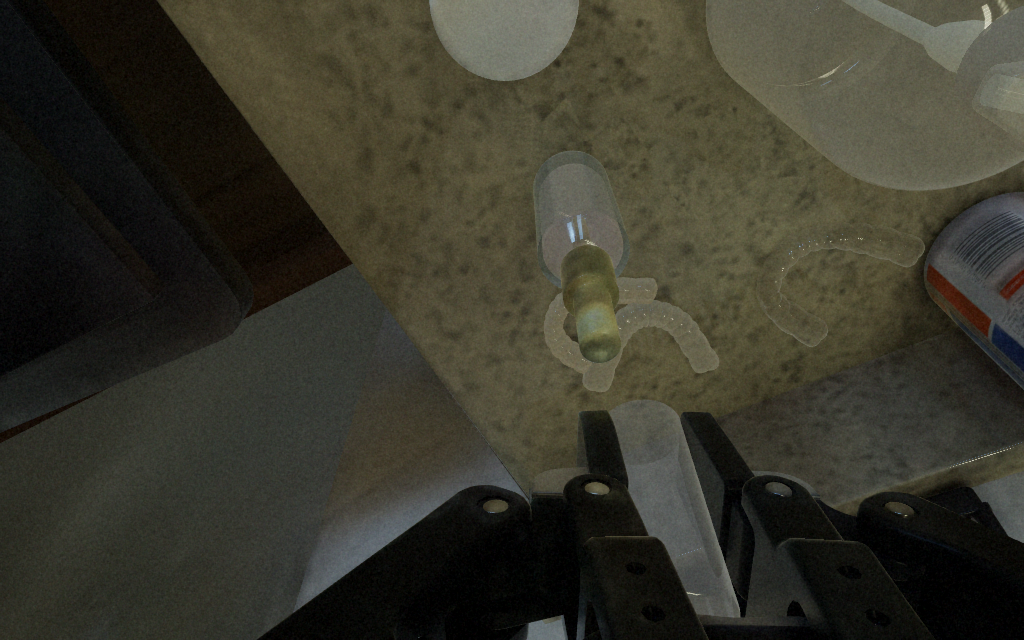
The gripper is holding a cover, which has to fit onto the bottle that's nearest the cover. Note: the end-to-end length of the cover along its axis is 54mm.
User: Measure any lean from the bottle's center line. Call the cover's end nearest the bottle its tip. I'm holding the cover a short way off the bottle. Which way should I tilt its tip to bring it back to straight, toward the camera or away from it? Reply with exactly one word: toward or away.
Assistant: toward
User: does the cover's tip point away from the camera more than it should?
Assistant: yes
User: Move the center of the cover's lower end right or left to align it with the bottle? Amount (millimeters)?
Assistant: 6 mm left
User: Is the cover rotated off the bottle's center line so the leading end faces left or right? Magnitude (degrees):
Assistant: 1 deg left
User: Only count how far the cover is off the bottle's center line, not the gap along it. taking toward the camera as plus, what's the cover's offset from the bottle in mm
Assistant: -6 mm
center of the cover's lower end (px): [639, 433]
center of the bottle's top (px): [600, 347]
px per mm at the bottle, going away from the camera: 2.9
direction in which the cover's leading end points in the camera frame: [0.01, -0.50, 0.87]
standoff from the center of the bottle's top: 31 mm
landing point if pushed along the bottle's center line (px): [623, 360]
